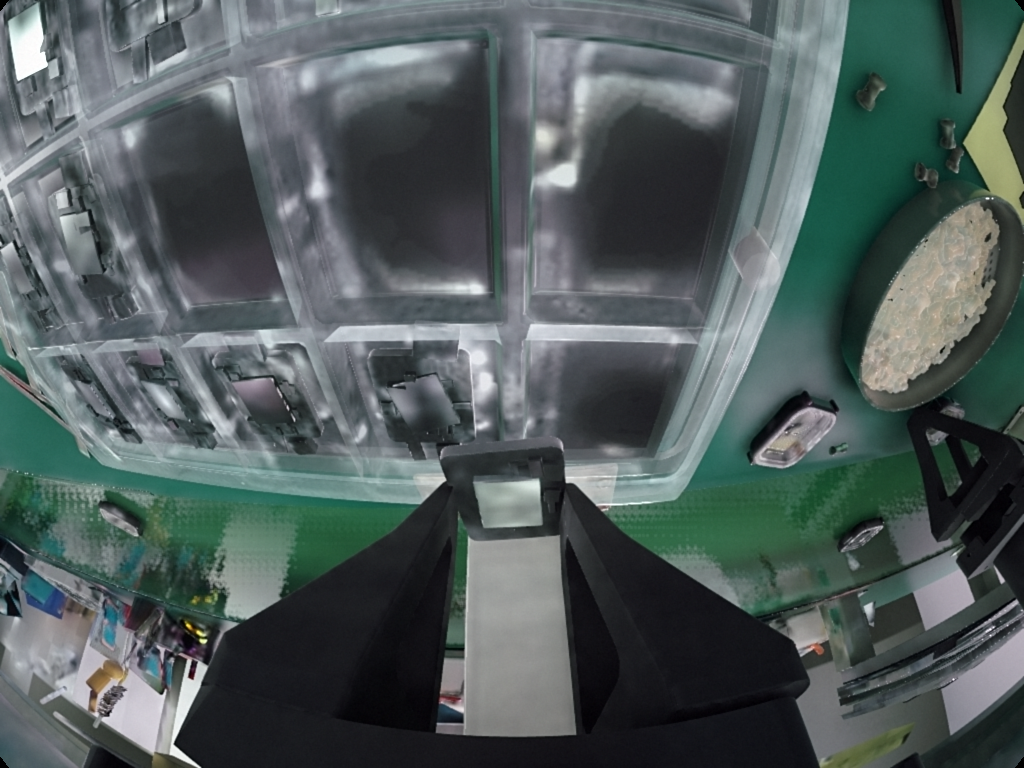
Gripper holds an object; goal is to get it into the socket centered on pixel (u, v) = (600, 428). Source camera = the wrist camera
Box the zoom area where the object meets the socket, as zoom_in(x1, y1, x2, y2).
zoom_in(260, 110, 820, 670)
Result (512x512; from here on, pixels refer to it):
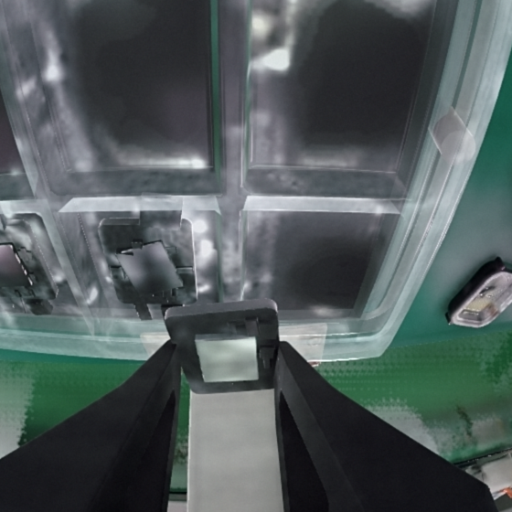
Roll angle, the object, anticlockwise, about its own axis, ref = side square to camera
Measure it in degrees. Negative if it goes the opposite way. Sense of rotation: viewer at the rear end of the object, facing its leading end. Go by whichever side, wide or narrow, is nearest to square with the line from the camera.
8
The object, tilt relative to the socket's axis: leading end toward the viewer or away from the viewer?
Away
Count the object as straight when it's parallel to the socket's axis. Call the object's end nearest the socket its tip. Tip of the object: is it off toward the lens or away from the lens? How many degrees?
Away from the lens, 6°
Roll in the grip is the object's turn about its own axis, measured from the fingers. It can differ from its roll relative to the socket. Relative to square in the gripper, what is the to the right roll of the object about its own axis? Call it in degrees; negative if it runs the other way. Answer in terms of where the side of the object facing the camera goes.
-9
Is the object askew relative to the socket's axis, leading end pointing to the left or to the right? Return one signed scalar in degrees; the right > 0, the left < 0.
0
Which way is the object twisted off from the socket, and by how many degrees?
Counterclockwise, 9°
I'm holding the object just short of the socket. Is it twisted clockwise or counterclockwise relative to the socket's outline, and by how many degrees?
Counterclockwise, 9 degrees.
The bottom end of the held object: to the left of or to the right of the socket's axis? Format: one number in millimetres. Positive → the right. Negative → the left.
-26.4
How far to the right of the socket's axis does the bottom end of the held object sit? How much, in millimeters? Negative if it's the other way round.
-26.4
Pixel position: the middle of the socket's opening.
(311, 291)
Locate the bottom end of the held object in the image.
(229, 348)
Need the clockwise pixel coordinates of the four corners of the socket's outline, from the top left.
(244, 211), (406, 215), (354, 343), (238, 345)
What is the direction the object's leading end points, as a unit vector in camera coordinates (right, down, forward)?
[0.00, -0.62, 0.79]
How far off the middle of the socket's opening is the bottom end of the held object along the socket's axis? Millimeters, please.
20.0 mm
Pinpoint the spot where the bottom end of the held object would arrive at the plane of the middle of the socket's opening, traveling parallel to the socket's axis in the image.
(228, 295)
